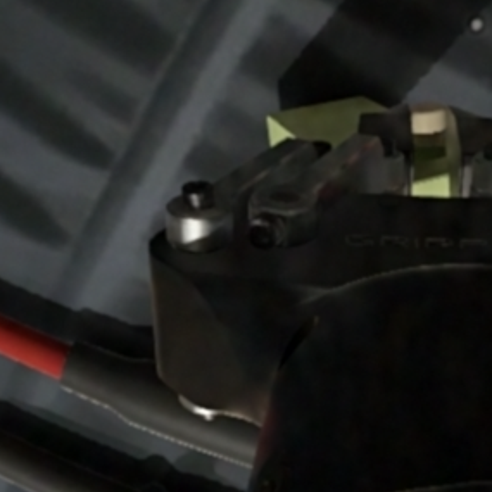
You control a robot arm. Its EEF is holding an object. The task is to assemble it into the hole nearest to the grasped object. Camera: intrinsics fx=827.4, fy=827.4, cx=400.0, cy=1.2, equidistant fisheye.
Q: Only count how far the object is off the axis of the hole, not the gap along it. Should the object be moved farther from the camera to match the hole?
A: Yes
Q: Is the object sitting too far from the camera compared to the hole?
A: No
